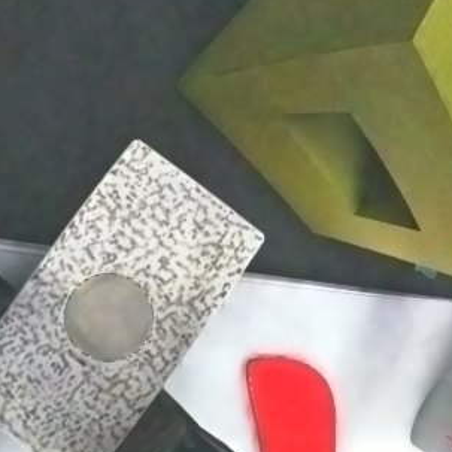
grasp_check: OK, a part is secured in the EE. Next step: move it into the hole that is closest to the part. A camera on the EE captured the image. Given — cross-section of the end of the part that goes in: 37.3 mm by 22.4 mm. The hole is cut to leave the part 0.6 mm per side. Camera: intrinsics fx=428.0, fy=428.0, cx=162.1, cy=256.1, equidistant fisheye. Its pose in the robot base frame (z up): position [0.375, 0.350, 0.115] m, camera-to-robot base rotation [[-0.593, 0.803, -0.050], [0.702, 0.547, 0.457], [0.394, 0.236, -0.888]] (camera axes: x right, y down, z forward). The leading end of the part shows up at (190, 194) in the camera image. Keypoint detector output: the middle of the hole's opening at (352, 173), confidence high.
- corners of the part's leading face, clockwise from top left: (135, 136), (267, 236), (233, 241), (124, 160)
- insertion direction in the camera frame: [0.59, -0.80, 0.05]
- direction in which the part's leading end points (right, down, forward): [0.56, -0.82, 0.13]
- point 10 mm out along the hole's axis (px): (331, 206)
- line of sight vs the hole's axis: 63.4°
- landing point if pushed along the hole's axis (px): (246, 120)
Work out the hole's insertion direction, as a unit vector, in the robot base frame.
[-1.00, 0.00, 0.00]
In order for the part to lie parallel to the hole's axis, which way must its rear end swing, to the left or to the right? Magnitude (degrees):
left, 2.2°
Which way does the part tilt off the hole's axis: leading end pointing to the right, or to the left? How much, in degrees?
left, 2.2°
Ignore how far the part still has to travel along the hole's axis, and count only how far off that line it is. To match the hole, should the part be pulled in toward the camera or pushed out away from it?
Pulled in
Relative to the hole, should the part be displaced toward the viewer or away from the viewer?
Toward the viewer
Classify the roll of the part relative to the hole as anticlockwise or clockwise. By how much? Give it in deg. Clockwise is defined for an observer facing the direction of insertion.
anticlockwise, 19.2°
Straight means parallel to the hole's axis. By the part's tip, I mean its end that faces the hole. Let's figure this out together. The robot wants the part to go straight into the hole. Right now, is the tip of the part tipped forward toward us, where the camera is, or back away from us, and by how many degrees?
Back away from us, 4.3 degrees.
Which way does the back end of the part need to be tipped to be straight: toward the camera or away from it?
The back end needs to be tipped away from the camera.
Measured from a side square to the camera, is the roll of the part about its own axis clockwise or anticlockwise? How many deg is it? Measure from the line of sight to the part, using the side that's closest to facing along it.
clockwise, 6.8°
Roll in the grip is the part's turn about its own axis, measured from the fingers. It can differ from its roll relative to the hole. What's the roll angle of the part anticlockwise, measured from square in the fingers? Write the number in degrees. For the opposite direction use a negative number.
10.3
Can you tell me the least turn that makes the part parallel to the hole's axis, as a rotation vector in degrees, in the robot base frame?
[0, 5, 1]
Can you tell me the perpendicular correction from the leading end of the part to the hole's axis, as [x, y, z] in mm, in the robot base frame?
[0.0, 18.0, 24.5]
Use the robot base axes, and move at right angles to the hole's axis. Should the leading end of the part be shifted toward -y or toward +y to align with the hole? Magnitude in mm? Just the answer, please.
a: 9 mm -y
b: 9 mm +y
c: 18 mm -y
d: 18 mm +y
d
